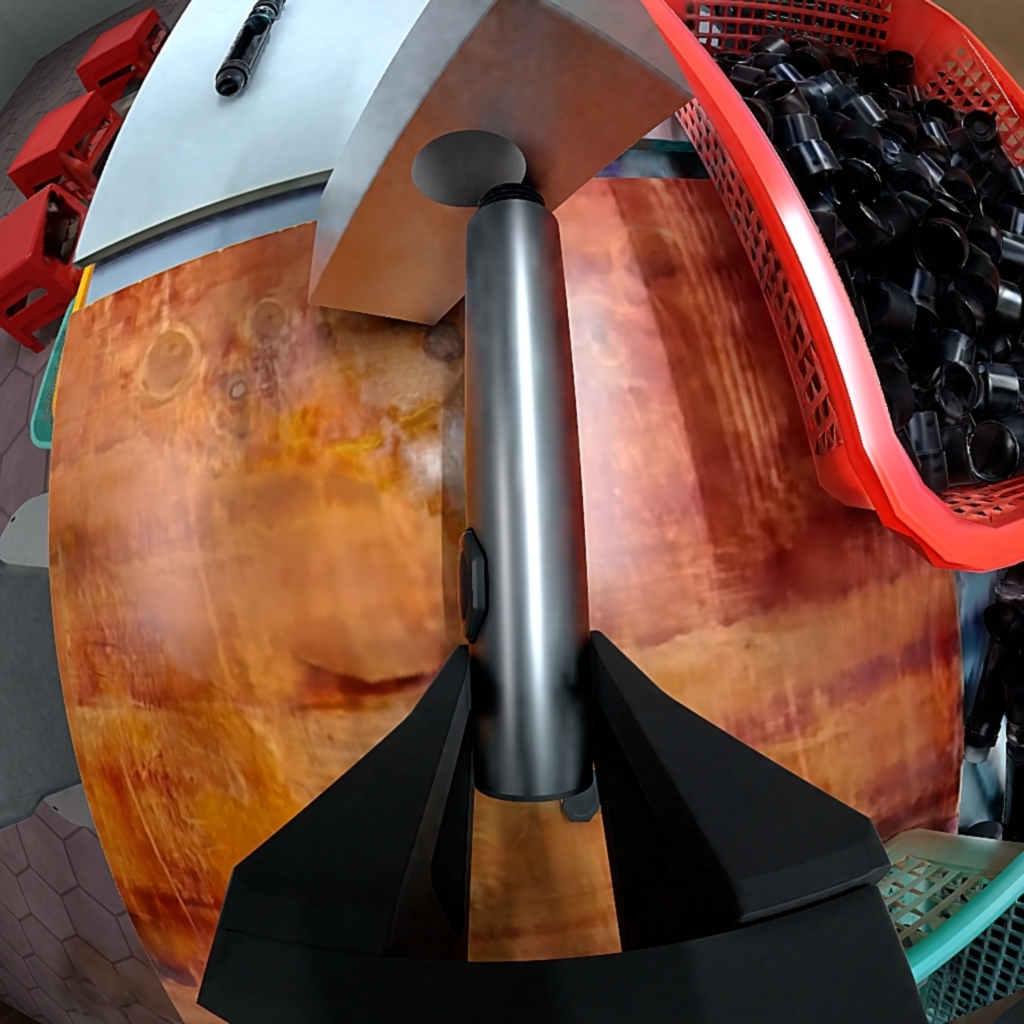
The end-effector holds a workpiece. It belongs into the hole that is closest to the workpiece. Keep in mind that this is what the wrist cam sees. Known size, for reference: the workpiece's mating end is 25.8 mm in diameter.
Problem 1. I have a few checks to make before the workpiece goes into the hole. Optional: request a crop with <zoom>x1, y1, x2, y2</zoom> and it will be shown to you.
<zoom>150, 10, 680, 540</zoom>
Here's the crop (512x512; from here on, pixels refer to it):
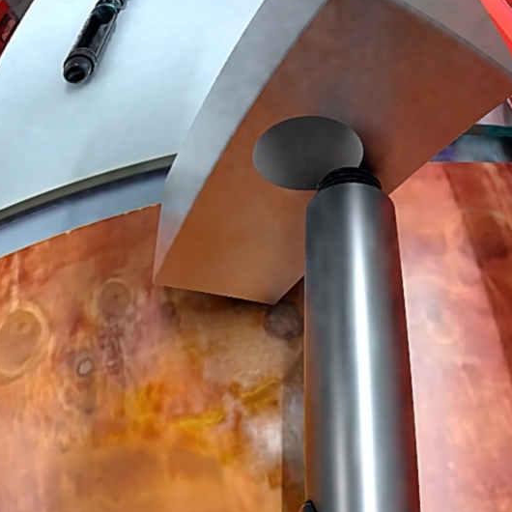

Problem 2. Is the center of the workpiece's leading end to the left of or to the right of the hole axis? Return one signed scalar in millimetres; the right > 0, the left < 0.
11.2

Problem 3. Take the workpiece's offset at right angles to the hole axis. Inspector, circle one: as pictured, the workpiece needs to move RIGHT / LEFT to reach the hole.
Left

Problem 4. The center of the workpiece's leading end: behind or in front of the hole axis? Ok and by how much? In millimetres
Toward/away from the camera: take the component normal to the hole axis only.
12.9 mm behind

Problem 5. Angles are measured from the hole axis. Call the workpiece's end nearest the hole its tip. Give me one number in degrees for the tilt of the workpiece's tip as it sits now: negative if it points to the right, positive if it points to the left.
-3°

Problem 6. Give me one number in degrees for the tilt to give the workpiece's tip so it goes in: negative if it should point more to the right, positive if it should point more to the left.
+3°

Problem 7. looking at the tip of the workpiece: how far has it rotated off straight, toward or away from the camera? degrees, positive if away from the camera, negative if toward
+3°
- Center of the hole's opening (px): [307, 155]
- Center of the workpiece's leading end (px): [349, 186]
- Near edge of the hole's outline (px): [302, 116]
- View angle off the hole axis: 44°
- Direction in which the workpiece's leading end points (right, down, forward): [-0.03, -0.98, 0.20]
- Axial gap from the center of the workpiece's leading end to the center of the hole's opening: 2.2 mm
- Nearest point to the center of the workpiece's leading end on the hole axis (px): [308, 160]
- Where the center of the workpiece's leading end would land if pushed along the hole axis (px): [348, 181]
